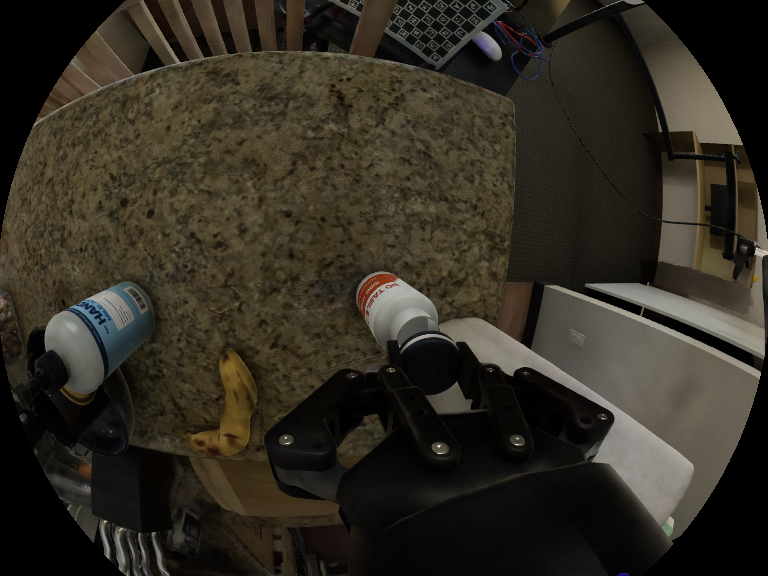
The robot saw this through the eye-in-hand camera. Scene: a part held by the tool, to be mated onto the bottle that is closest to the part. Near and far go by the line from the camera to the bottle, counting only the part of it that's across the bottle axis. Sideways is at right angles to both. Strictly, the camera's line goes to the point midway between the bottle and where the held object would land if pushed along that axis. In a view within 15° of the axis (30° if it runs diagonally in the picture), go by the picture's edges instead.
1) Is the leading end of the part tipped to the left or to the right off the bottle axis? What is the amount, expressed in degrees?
Right, 12°
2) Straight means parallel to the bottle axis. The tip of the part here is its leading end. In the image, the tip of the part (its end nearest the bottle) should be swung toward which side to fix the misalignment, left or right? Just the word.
left
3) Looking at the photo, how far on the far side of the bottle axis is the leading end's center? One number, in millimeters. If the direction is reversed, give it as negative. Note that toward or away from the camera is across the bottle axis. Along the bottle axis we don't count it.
6.8
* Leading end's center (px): [427, 358]
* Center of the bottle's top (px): [419, 337]
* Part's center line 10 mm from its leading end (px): [430, 366]
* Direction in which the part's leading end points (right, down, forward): [-0.01, -0.27, 0.96]
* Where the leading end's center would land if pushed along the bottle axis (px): [419, 348]
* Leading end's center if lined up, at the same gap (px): [427, 347]
